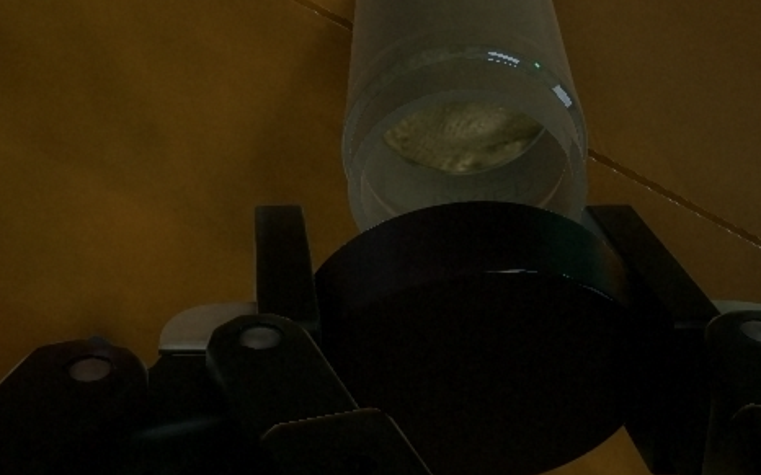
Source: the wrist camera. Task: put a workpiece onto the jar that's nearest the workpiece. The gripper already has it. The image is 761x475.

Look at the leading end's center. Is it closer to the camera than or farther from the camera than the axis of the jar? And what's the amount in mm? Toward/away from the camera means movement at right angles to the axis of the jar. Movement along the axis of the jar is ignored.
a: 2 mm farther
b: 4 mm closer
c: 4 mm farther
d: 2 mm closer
b
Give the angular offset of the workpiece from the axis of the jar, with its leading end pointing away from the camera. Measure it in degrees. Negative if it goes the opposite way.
-10
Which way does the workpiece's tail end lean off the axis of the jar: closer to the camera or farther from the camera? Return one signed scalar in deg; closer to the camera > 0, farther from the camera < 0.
-10
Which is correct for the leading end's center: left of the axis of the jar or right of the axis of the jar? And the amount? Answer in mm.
Left, 2 mm
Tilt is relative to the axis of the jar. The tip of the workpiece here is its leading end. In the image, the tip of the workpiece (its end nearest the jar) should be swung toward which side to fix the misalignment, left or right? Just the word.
right
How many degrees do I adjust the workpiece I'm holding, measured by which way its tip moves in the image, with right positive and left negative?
6°
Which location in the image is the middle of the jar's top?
[465, 192]
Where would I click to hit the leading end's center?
[460, 318]
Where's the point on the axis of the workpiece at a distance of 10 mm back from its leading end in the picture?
[472, 378]
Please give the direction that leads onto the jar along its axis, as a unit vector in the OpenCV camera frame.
[0.13, -0.50, 0.85]
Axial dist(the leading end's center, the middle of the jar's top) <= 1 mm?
No
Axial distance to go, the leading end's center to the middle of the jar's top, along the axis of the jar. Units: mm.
37 mm
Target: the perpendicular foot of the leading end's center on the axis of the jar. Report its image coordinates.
[478, 342]
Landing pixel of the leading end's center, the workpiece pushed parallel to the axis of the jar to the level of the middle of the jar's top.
[451, 170]
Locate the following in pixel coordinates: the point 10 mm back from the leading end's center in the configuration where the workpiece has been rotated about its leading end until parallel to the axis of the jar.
[463, 370]
